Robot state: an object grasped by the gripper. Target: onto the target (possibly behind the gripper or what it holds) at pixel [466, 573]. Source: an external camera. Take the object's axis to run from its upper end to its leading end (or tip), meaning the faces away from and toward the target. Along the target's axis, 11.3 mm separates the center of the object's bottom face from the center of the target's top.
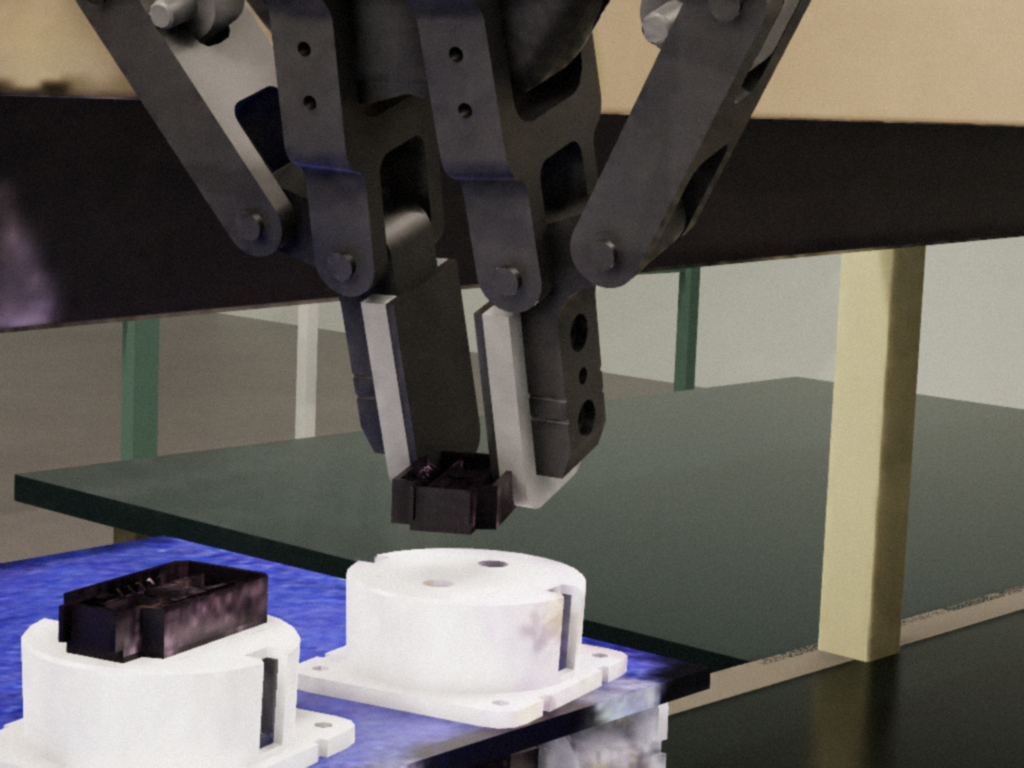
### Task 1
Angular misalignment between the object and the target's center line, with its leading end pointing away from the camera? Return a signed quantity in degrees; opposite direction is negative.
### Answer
+1
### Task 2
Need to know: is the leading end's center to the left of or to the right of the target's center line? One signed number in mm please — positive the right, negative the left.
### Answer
-1.9
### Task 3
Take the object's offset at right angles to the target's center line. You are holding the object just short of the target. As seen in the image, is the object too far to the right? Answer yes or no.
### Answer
No
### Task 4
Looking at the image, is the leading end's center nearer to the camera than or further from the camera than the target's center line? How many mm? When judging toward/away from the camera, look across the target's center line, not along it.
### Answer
Nearer, 2.6 mm
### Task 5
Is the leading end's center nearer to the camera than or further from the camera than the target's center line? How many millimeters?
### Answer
Nearer, 2.6 mm
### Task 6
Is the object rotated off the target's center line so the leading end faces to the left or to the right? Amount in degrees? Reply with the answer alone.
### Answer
0°
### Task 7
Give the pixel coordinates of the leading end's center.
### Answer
(457, 512)
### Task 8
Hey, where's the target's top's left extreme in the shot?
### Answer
(345, 569)
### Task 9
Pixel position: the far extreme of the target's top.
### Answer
(467, 547)
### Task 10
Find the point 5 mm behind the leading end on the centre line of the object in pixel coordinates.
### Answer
(458, 483)
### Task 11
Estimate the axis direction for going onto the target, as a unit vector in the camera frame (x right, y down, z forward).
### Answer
[-0.04, 0.99, 0.14]
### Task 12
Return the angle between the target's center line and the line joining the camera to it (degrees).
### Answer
77°
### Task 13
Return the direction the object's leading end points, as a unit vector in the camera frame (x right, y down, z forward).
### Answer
[-0.04, 0.99, 0.15]
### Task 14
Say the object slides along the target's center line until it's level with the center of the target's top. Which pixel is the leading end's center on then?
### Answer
(455, 576)
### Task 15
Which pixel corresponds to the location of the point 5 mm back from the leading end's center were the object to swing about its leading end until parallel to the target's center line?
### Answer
(458, 483)
